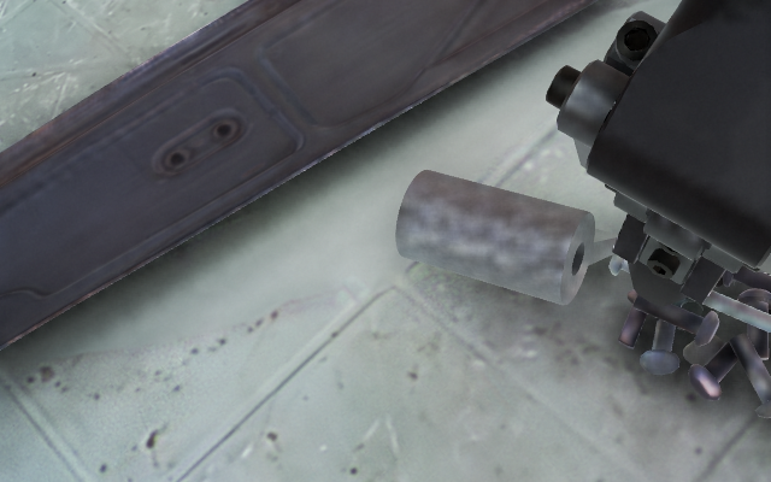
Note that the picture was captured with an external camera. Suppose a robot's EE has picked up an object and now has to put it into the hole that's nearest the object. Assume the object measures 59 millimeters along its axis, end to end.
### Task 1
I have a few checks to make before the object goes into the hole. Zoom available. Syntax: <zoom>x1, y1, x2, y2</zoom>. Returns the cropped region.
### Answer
<zoom>521, 100, 771, 350</zoom>
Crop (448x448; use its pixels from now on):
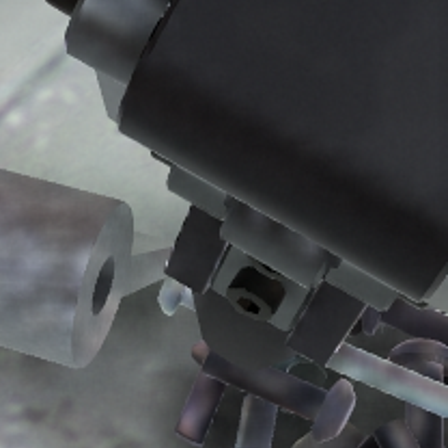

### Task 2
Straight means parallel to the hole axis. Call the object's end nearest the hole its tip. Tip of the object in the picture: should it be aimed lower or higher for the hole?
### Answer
lower

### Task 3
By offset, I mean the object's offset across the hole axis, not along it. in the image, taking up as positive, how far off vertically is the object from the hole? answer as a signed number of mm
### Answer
+3 mm

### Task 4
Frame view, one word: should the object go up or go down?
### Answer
down

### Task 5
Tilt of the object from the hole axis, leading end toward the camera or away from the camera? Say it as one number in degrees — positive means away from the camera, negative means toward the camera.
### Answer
2

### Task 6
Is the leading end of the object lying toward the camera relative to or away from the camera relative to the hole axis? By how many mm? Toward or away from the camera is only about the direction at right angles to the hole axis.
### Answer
Away, 1 mm

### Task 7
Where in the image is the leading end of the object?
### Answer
[163, 282]

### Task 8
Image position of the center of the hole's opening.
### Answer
[103, 285]

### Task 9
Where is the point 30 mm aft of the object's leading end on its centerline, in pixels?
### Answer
[388, 377]

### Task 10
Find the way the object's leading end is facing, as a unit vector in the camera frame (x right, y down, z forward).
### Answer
[-0.82, -0.38, 0.43]

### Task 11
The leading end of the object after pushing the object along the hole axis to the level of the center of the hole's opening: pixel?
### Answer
[110, 267]

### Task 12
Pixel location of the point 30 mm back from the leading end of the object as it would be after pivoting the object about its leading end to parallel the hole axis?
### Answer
[400, 347]
